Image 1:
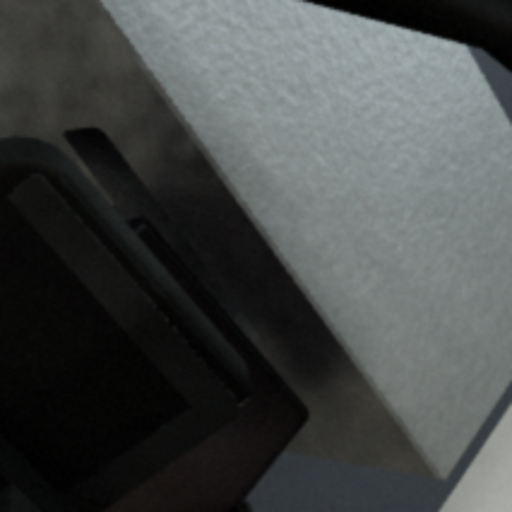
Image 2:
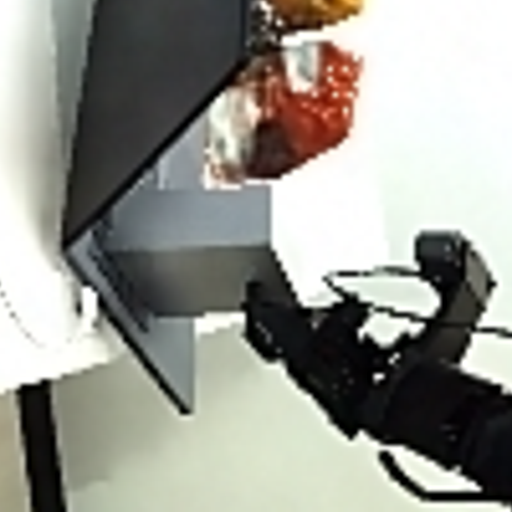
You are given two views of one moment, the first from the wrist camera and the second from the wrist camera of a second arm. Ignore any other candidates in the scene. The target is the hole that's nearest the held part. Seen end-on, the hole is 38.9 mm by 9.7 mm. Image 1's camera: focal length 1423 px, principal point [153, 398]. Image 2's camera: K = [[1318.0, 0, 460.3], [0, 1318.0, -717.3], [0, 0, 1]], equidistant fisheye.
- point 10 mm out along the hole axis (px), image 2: [253, 295]
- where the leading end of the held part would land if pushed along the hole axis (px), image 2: [265, 289]
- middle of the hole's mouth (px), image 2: [253, 281]
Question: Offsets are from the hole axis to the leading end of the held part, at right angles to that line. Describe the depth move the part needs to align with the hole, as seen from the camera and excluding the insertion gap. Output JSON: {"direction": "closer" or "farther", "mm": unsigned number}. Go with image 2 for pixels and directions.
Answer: {"direction": "closer", "mm": 9.9}
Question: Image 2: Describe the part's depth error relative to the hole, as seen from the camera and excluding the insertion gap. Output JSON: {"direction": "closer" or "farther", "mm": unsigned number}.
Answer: {"direction": "farther", "mm": 9.9}
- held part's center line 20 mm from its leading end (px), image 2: [263, 321]
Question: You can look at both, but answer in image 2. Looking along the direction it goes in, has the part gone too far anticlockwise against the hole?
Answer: Yes
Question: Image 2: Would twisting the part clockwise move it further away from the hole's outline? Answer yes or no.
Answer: No
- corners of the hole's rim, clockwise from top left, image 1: [58, 131], [100, 126], [263, 341], [219, 337]
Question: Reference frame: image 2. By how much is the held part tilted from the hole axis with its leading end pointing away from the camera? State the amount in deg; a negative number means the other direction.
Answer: -1
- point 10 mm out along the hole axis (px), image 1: [120, 292]
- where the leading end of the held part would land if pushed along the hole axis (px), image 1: [230, 299]
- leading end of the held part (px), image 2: [265, 293]
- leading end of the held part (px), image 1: [217, 316]
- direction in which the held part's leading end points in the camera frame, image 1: [0.62, -0.73, 0.29]
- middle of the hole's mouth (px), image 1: [163, 239]
